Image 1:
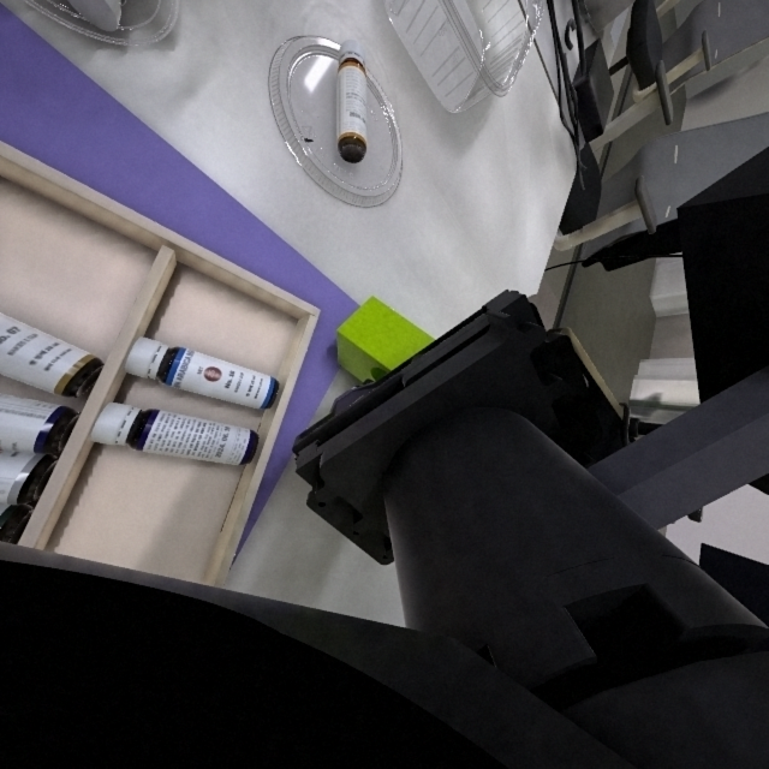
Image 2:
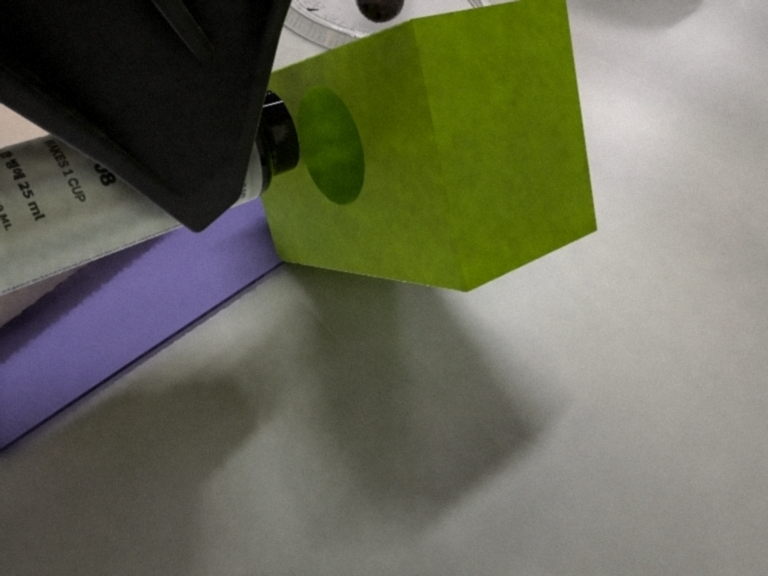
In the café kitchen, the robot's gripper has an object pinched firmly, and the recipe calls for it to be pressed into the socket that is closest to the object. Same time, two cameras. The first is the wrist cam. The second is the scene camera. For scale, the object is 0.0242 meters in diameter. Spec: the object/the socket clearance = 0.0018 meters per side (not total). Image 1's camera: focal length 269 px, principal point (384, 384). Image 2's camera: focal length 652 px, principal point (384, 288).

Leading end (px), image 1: (375, 387)
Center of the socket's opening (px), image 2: (329, 147)
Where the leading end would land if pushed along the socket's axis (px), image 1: (385, 376)
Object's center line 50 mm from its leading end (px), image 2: (44, 207)
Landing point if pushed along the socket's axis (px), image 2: (320, 120)

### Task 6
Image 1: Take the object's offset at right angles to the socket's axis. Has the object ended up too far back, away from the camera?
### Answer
No

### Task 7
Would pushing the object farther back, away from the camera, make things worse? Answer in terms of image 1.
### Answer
No
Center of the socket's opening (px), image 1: (385, 380)

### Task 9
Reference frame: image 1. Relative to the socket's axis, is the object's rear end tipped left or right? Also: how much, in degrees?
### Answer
0°
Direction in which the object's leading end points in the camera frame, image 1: [0.61, -0.72, 0.32]
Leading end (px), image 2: (276, 130)

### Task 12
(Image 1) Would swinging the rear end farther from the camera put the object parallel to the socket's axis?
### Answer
No
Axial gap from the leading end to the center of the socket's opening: 11.4 mm
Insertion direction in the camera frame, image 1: [0.59, -0.71, 0.38]
